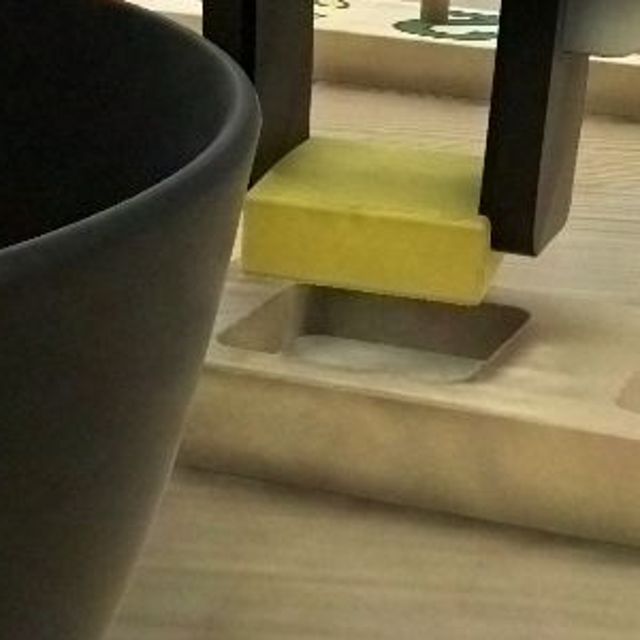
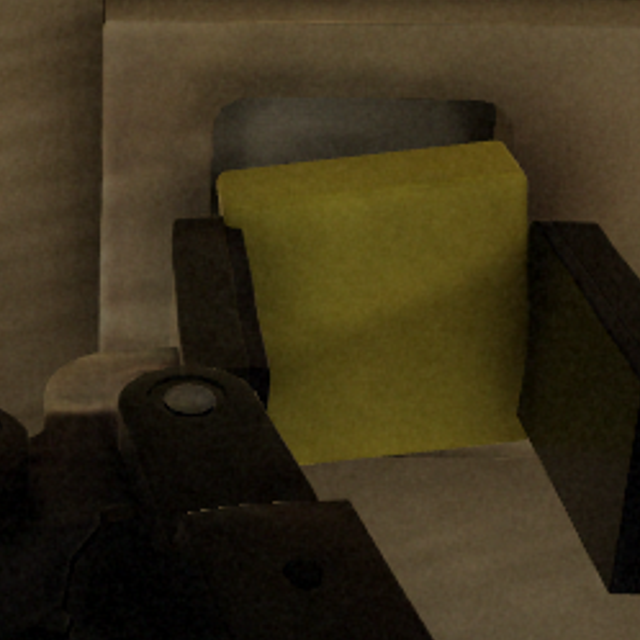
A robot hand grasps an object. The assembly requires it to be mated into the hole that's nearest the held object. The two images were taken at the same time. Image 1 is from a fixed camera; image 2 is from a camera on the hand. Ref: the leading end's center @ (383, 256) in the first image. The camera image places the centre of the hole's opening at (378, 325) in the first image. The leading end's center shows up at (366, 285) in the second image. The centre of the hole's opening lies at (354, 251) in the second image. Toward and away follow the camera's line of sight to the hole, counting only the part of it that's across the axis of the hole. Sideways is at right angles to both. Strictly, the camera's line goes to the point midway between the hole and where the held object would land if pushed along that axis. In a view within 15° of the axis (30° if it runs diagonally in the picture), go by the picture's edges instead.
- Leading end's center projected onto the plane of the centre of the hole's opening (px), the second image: (355, 253)
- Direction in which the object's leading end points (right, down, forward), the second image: [-0.02, -0.39, 0.92]
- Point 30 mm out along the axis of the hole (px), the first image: (393, 97)
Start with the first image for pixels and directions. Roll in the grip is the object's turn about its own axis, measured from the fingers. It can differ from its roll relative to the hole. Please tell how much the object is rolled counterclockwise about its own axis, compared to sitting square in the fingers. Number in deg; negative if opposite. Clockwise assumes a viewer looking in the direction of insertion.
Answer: 7.1
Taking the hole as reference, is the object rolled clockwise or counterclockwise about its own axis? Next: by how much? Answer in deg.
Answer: Counterclockwise, 7.5°
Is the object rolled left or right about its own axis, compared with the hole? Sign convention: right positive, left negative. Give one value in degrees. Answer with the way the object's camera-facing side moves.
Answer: 7.5
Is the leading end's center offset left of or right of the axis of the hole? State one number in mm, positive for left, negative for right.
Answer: 0.0
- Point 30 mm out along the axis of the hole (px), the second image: (395, 363)
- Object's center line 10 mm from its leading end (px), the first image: (388, 181)
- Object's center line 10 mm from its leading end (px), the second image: (382, 326)
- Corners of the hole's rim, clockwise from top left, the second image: (213, 95), (517, 100), (486, 396), (201, 391)
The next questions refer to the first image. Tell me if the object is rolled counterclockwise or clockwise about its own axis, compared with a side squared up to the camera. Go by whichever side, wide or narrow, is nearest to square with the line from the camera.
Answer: Clockwise
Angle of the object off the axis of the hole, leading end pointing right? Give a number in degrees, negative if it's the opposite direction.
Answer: -0.7
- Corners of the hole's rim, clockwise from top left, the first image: (204, 342), (307, 274), (538, 309), (461, 384)
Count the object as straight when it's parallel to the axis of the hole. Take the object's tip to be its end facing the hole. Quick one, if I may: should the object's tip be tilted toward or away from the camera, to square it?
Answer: Toward
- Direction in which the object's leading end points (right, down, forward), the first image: [-0.07, 0.93, 0.37]
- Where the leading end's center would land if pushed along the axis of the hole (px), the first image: (378, 326)
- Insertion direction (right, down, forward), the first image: [-0.06, 0.94, 0.32]
